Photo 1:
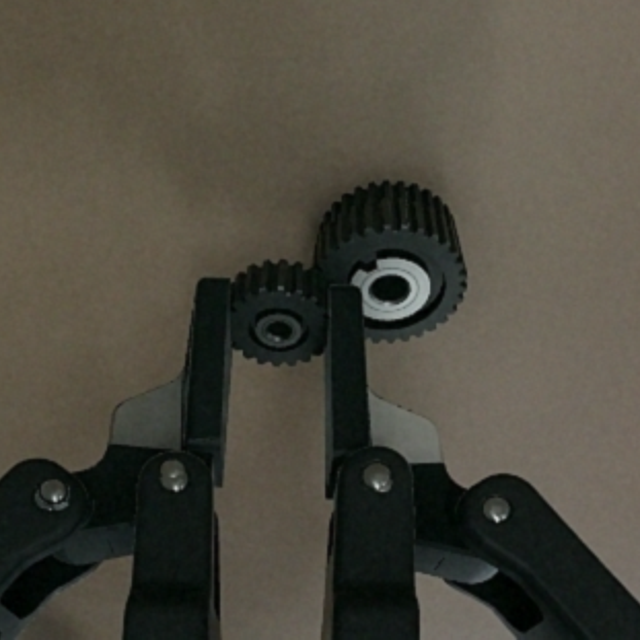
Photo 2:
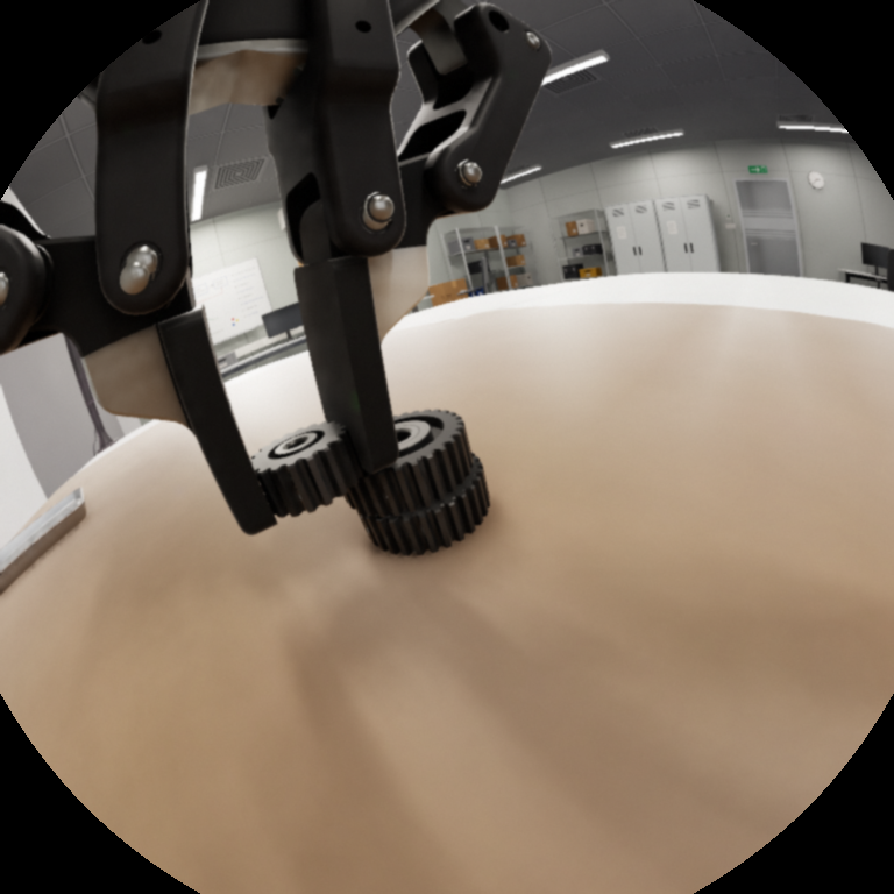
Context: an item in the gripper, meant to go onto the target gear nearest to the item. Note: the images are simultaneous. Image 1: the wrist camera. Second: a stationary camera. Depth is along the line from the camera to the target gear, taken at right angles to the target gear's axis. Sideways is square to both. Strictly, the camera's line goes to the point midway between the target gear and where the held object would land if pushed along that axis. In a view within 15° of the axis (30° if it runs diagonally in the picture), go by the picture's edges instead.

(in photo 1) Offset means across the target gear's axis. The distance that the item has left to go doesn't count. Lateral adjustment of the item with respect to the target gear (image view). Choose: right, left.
Right
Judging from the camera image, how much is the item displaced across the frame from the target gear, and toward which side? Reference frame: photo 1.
22.4 mm toward the left
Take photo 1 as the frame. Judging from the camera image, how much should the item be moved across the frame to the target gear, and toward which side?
22.4 mm toward the right
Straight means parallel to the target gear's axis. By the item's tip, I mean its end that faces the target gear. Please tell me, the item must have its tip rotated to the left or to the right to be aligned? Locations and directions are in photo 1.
To the right.
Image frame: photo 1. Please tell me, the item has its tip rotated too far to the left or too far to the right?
Too far to the left.
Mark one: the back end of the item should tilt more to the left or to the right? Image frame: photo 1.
left
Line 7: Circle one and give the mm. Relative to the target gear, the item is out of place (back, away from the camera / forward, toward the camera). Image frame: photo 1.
Back, away from the camera, 2.4 mm
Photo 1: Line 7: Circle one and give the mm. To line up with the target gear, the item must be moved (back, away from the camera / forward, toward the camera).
Forward, toward the camera, 2.4 mm
